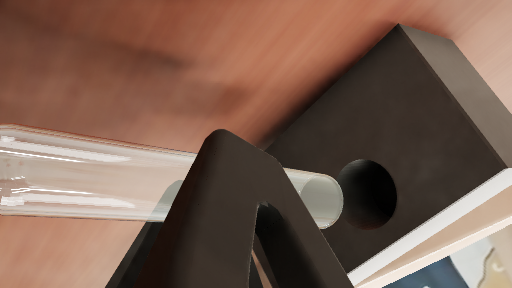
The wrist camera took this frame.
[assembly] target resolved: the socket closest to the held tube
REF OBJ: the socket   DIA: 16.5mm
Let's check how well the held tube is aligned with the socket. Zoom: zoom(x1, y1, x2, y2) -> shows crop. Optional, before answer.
zoom(250, 128, 410, 288)
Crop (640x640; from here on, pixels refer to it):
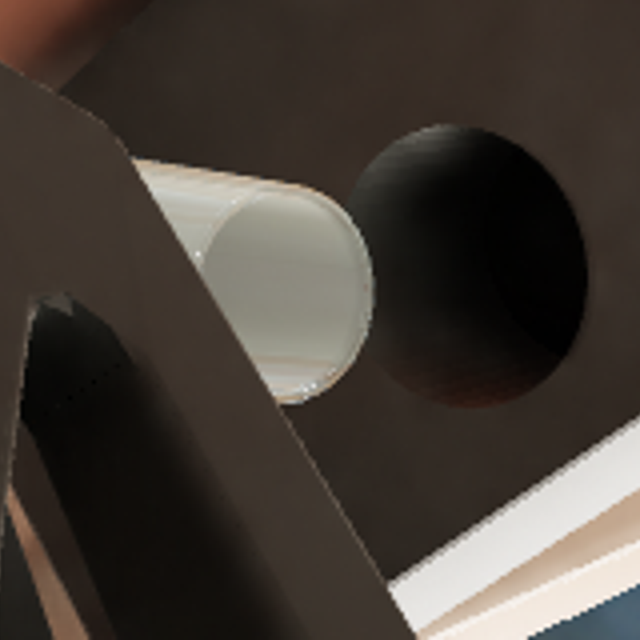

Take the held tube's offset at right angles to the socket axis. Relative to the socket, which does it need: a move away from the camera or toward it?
toward

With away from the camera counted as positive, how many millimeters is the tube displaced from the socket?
2 mm

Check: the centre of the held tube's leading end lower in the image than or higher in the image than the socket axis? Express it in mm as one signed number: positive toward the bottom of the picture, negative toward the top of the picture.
0

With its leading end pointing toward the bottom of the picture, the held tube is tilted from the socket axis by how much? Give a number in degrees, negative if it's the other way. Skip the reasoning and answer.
9

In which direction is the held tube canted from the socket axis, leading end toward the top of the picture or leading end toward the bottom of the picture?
down

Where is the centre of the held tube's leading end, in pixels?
[280, 293]

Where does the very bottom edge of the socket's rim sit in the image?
[486, 407]

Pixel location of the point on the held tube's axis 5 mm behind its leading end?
[226, 288]

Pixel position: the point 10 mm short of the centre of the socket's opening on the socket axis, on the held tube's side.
[365, 284]

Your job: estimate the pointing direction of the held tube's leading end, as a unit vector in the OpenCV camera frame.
[0.64, 0.14, 0.75]

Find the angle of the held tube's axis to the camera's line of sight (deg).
34 deg

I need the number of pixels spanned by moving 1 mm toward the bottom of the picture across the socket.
17.3

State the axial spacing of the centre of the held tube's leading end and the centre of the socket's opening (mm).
15 mm

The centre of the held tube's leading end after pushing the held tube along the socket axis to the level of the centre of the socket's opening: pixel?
[427, 266]

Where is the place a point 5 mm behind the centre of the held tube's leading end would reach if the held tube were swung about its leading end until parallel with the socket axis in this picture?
[225, 303]
